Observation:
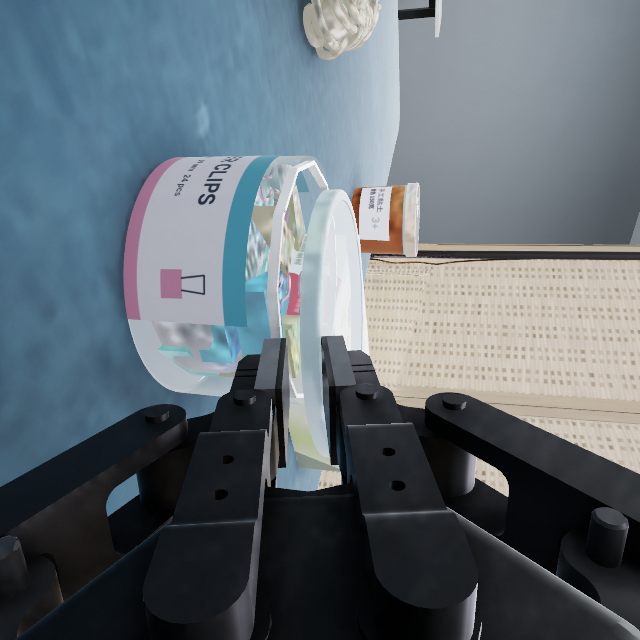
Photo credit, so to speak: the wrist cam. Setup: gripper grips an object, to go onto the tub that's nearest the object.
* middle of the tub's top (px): [313, 284]
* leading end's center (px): [331, 323]
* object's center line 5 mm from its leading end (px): [344, 323]
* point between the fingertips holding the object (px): [305, 375]
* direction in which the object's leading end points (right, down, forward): [-0.98, 0.00, 0.21]
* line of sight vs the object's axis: 79.1°
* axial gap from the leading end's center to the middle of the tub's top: 8.9 mm
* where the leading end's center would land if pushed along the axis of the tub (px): [310, 322]
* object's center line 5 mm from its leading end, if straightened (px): [344, 323]
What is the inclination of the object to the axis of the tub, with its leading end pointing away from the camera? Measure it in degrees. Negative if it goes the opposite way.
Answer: -1.1
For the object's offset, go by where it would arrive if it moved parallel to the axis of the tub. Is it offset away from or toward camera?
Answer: Toward
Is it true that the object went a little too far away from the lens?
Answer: No
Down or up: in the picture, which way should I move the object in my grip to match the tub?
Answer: up
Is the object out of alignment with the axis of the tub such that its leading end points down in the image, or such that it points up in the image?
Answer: down
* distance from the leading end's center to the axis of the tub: 15.6 mm
